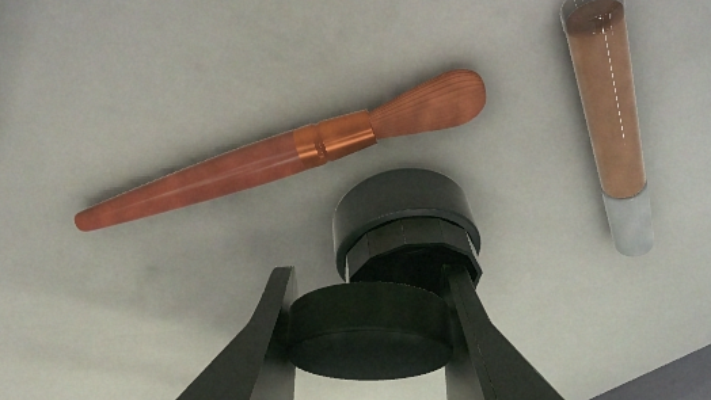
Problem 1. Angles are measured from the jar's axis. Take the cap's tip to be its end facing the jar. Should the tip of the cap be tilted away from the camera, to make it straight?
Yes

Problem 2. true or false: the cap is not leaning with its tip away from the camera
true

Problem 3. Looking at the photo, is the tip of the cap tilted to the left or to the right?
To the right.

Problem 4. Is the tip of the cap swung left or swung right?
It's swung right.

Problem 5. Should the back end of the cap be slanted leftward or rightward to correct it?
It should be slanted rightward.

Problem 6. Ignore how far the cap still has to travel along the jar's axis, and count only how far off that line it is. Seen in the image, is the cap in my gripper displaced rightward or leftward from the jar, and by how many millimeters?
Leftward, 14.8 mm
